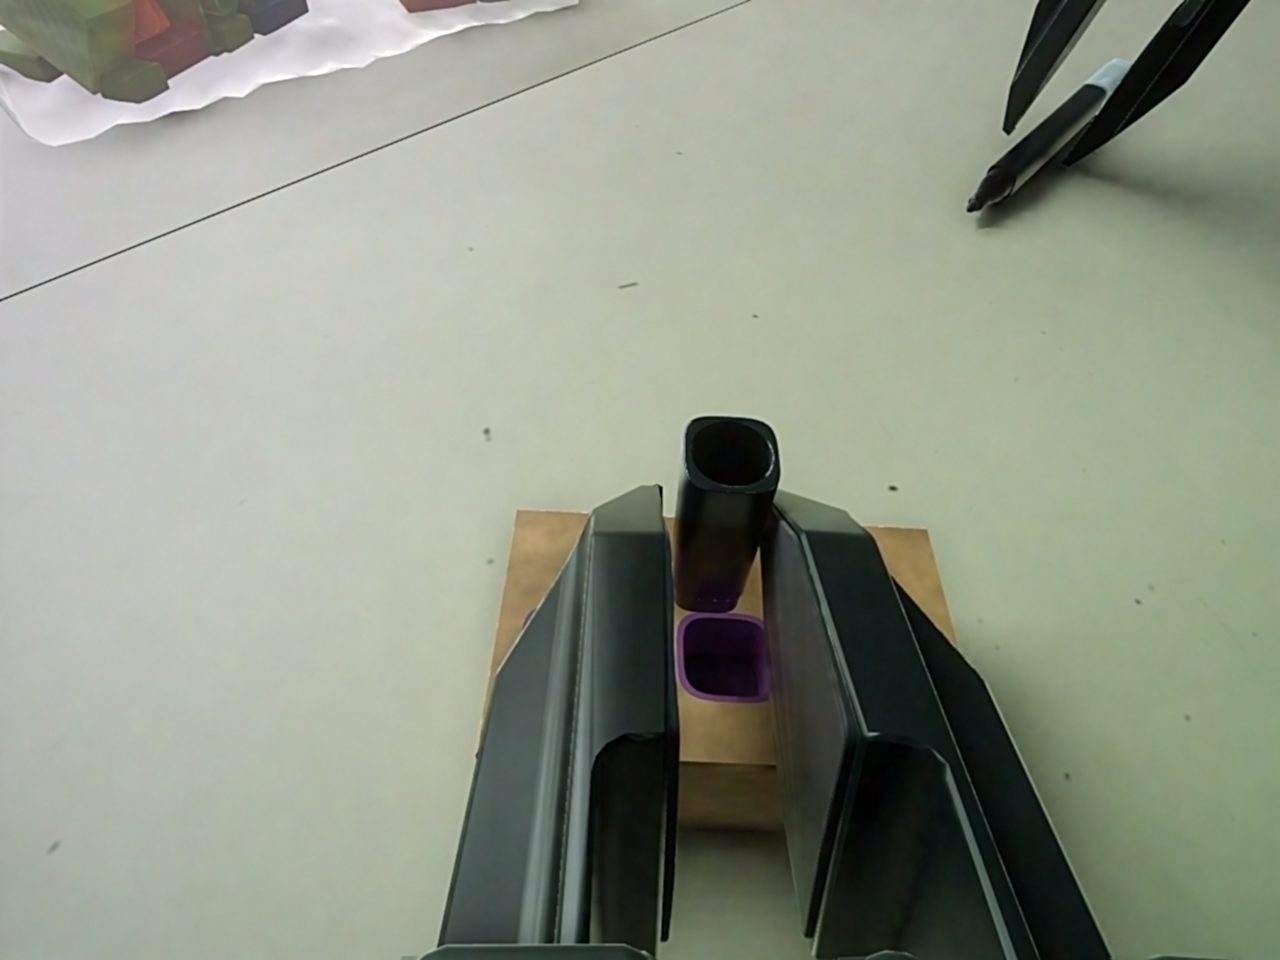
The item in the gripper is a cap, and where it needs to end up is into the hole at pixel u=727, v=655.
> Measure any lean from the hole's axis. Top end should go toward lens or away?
away
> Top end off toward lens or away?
toward
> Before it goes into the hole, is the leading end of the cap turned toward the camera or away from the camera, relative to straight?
away
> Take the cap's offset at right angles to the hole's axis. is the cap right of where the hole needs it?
no
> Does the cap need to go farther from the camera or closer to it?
Closer to the camera, by 6.1 mm.
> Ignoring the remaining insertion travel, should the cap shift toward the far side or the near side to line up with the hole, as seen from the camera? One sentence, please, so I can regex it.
It should shift toward the near side.
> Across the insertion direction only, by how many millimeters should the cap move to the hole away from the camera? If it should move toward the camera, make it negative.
-6.1 mm
